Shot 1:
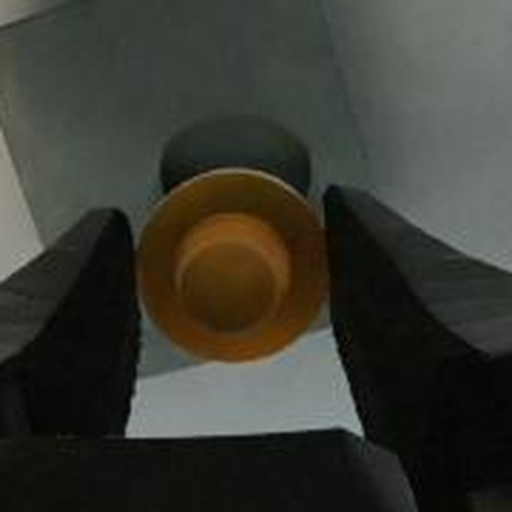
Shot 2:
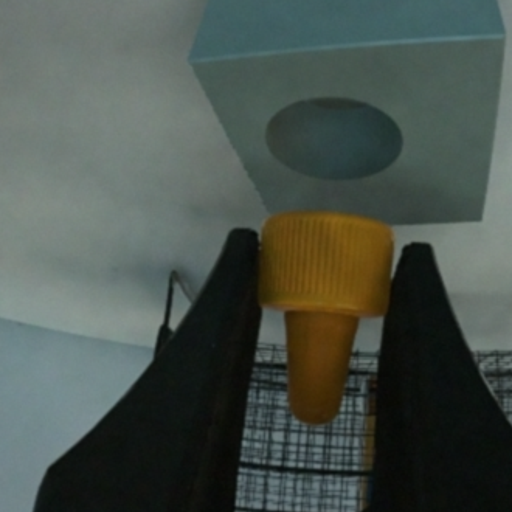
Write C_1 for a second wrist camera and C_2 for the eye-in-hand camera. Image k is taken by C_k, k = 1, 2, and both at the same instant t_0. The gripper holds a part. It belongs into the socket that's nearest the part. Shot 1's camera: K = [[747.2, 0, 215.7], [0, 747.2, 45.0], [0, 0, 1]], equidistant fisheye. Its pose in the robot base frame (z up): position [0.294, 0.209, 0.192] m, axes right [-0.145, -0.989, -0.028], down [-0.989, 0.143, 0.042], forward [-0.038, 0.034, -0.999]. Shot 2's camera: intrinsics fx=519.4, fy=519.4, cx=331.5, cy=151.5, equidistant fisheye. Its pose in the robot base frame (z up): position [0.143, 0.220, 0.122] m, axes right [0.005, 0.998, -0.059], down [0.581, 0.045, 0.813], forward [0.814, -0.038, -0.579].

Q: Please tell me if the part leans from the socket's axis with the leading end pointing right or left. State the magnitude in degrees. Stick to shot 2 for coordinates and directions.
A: 0.5° right
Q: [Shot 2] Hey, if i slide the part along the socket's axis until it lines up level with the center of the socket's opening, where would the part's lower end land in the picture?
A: [335, 135]
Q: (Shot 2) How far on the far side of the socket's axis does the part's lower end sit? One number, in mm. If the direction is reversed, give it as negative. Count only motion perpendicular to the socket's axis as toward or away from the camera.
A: -3.5
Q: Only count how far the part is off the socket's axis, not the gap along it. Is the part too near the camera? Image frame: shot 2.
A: Yes
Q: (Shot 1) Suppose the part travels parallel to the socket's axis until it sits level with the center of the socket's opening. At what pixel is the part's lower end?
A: [235, 216]
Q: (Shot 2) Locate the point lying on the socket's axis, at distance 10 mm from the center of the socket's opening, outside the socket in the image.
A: [331, 174]
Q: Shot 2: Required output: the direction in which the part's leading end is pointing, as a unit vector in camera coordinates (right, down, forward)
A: [0.07, -0.92, 0.37]
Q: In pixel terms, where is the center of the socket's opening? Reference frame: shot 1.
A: [235, 200]
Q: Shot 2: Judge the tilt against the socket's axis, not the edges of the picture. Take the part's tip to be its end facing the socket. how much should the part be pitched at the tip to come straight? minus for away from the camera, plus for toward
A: -13.4°
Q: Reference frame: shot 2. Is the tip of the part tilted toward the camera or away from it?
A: toward
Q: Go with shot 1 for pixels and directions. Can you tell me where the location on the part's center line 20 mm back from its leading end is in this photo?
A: [232, 270]
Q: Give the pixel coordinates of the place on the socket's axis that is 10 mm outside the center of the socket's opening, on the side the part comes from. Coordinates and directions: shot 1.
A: [234, 212]
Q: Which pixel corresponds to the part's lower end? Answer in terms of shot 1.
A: [235, 257]
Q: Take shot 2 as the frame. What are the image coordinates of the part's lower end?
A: [328, 228]
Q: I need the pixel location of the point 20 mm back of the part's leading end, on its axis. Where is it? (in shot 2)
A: [322, 313]
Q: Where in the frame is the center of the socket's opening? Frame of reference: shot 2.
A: [333, 143]
